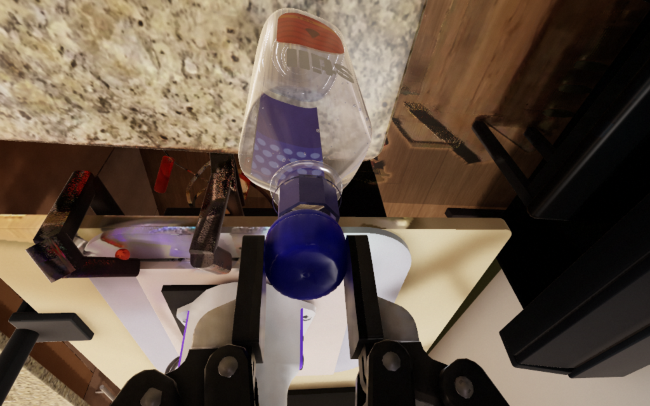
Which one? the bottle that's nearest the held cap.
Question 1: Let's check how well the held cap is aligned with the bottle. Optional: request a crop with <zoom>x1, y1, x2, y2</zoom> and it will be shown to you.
<zoom>220, 180, 360, 320</zoom>
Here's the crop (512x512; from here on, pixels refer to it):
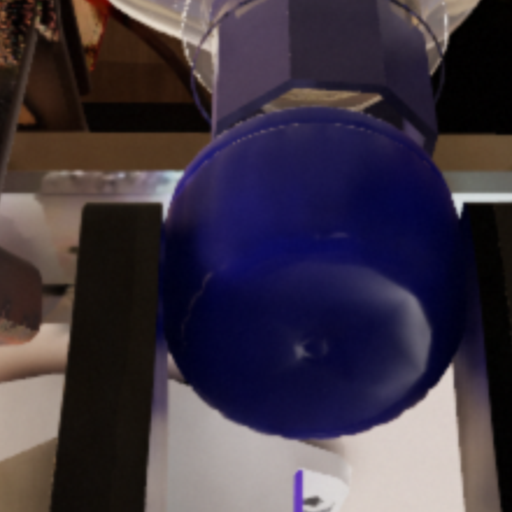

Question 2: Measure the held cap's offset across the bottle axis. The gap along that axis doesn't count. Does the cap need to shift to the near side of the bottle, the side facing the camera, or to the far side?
near

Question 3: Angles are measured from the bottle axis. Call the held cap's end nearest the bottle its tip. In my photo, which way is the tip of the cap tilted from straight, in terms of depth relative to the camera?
Away from the camera

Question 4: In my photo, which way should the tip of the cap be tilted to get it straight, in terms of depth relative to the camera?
Toward the camera

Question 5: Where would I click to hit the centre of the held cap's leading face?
(311, 220)

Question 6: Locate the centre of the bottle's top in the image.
(322, 159)

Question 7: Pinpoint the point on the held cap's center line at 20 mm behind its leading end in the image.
(318, 344)

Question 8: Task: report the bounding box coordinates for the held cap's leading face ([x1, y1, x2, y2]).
[168, 100, 450, 326]

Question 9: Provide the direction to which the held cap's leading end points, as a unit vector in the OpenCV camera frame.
[-0.09, -0.51, 0.86]

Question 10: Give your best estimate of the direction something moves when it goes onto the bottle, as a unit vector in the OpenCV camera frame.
[-0.07, -0.70, 0.71]

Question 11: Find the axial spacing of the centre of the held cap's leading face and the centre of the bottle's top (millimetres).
7.0 mm

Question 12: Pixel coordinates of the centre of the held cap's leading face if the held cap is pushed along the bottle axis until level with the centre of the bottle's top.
(309, 172)

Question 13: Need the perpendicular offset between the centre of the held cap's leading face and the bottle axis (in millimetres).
2.6 mm
